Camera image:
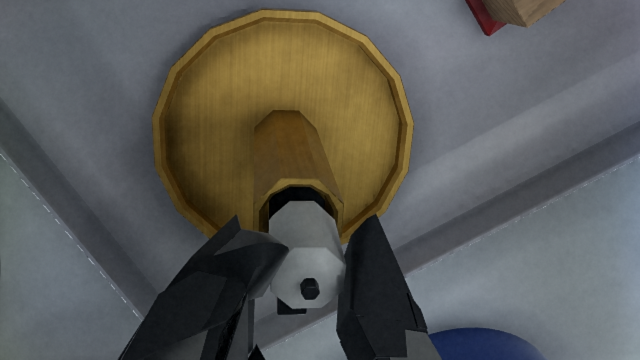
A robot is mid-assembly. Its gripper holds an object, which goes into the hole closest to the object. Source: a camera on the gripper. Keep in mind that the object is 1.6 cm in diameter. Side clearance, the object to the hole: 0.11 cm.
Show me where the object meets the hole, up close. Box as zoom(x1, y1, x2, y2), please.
zoom(220, 150, 420, 350)
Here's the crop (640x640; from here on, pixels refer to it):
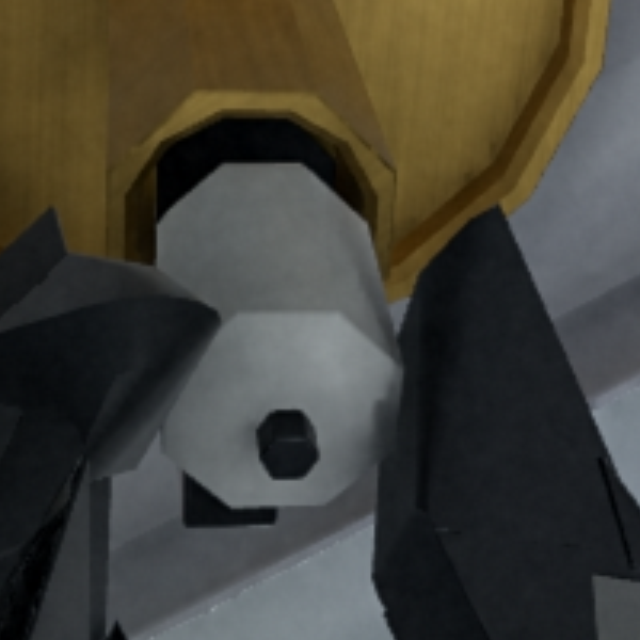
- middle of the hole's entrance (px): (251, 227)
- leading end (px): (258, 241)
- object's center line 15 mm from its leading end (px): (274, 352)
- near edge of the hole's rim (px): (232, 116)
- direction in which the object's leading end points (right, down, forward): [-0.11, -0.45, 0.89]
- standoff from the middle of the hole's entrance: 2.9 mm
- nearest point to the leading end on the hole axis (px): (253, 243)
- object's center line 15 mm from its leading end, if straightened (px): (274, 336)
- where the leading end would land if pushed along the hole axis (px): (255, 225)

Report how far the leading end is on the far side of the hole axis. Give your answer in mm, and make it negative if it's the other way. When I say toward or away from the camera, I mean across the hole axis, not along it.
-0.1

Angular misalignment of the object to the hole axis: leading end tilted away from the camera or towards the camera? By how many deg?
5° towards

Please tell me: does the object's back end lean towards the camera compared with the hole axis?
no
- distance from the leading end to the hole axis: 0.4 mm
